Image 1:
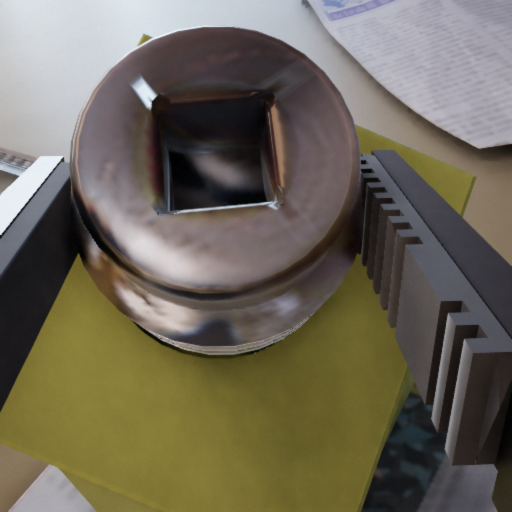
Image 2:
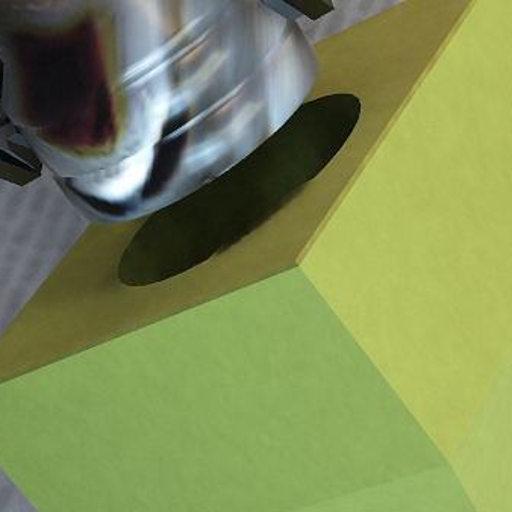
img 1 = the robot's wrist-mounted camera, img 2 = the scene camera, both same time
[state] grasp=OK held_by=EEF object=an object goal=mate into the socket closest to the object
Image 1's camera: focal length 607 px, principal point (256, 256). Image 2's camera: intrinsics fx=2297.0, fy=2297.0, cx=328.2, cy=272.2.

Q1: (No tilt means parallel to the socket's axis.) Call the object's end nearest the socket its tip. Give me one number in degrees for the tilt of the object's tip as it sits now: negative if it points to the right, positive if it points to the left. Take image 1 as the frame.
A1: -3°
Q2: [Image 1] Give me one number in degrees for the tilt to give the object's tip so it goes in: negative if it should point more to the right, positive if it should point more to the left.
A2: +3°
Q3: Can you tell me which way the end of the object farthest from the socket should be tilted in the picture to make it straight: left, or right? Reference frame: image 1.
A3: Right
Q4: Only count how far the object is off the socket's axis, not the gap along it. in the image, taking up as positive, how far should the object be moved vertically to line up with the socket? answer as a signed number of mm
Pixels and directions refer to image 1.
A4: +1 mm
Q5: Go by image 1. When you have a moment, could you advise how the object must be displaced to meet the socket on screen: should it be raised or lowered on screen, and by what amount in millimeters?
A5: Raised, 1 mm
